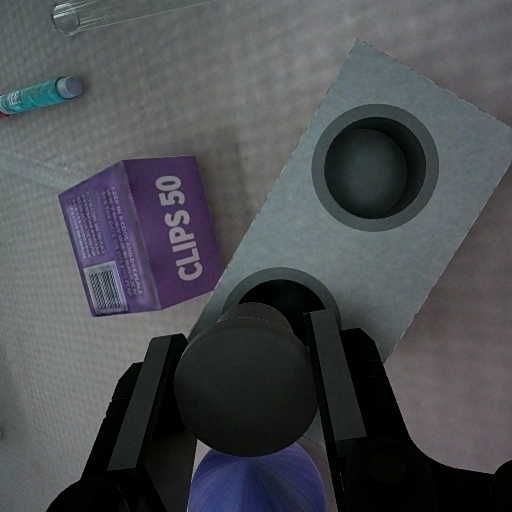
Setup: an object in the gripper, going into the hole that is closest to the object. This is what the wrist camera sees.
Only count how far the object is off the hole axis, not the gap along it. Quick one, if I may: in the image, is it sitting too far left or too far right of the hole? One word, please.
left
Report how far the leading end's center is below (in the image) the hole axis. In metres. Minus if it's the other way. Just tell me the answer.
0.0026
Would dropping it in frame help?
No
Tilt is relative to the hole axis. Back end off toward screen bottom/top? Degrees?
Toward screen bottom, 9°
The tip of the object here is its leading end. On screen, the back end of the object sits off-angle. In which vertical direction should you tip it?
Up
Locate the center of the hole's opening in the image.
(280, 327)
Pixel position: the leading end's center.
(253, 338)
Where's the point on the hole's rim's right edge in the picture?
(329, 327)
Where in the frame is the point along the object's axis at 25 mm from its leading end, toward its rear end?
(246, 389)
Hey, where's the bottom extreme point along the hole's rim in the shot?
(280, 374)
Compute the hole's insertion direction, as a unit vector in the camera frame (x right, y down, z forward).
[0.04, -0.09, 1.00]
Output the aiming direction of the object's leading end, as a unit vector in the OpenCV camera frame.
[0.06, -0.25, 0.97]
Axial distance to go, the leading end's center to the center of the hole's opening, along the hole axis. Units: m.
Hard to tell from nearly end-on: roughly 0.0000 to 0.0090 m. A side view would settle it.
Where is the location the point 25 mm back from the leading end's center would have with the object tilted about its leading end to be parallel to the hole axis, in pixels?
(248, 371)
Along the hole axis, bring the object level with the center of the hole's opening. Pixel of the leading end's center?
(253, 336)
